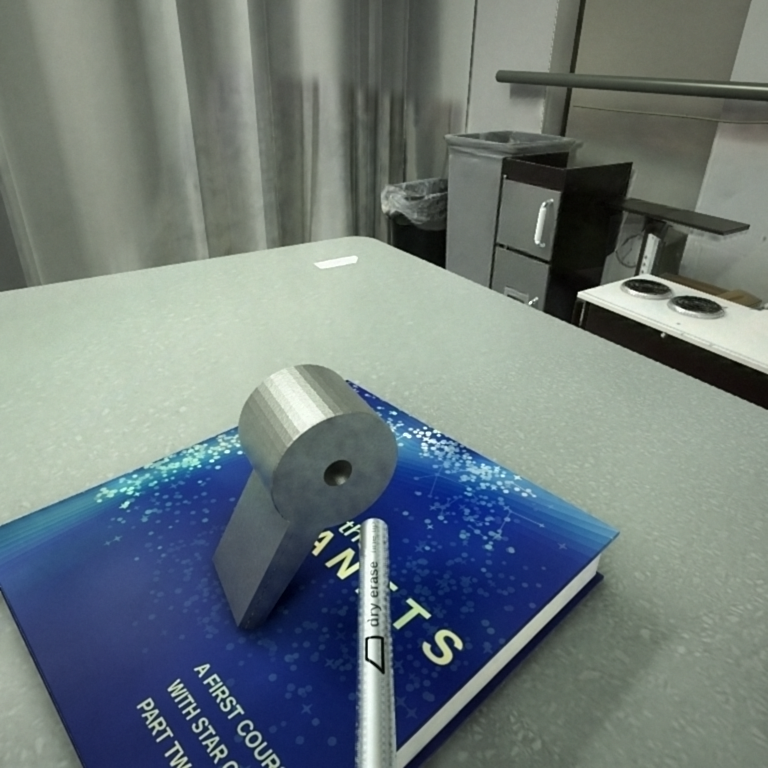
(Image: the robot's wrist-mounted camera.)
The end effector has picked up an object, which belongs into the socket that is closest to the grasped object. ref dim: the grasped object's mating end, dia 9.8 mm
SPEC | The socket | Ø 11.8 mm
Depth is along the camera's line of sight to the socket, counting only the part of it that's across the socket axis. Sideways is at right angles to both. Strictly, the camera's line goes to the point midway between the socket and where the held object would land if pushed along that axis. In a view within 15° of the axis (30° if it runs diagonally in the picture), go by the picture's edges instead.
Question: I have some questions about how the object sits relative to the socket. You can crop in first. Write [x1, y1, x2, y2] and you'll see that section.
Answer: [270, 440, 470, 640]
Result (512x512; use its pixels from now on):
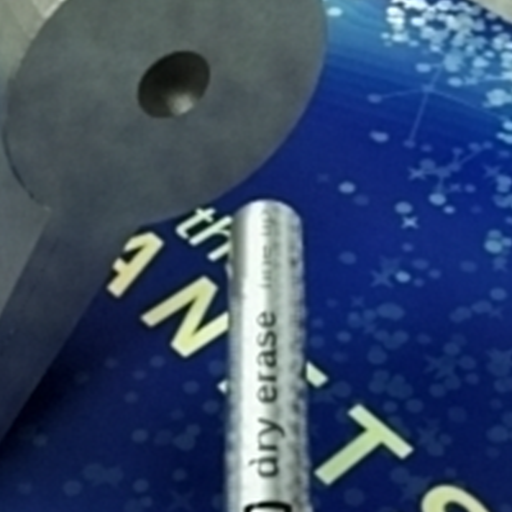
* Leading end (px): [265, 224]
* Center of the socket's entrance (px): [174, 84]
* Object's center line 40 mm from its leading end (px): [267, 476]
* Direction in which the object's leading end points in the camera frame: [-0.02, -0.50, 0.87]

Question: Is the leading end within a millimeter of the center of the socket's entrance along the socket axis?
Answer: No
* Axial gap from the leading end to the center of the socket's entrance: 27 mm
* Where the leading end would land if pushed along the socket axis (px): [181, 109]

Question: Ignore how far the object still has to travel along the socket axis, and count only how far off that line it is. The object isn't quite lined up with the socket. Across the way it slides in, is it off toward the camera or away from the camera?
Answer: away

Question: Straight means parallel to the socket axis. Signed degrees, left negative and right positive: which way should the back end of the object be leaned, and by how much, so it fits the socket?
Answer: +24°
